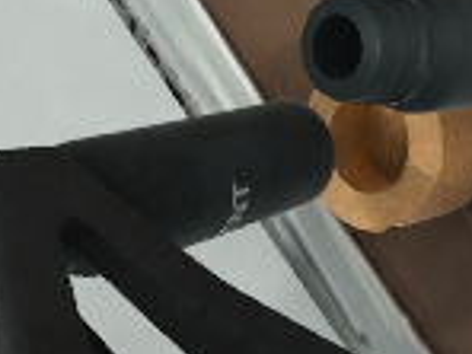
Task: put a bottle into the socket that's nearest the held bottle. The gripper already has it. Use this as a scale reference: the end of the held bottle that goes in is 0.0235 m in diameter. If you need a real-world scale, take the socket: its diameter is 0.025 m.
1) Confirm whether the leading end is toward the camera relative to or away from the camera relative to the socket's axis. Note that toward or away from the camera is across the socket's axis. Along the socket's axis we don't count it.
away
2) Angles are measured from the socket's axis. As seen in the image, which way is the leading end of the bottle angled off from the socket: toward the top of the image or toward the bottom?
top
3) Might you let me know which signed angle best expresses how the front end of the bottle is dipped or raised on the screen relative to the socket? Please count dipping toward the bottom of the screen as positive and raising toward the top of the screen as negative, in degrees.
-5°
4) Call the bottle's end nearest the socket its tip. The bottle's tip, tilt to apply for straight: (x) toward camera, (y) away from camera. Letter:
x
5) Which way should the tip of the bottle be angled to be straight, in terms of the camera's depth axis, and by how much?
Toward the camera, 7°
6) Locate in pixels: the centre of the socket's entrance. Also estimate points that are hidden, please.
(367, 142)
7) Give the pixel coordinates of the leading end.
(294, 151)
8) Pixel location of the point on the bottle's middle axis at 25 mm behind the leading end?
(220, 172)
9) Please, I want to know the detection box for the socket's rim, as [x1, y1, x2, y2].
[328, 90, 409, 193]
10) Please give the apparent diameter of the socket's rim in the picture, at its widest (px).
104
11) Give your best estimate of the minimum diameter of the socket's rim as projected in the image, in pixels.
80
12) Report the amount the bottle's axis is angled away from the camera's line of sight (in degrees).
37
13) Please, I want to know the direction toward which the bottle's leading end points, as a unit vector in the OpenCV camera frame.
[0.74, -0.06, 0.67]
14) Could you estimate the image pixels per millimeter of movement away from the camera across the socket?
3.2
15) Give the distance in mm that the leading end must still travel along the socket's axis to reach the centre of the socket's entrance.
23 mm
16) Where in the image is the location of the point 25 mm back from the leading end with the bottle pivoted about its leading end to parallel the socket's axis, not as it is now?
(208, 161)
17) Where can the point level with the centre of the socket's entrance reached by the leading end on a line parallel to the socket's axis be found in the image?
(361, 142)
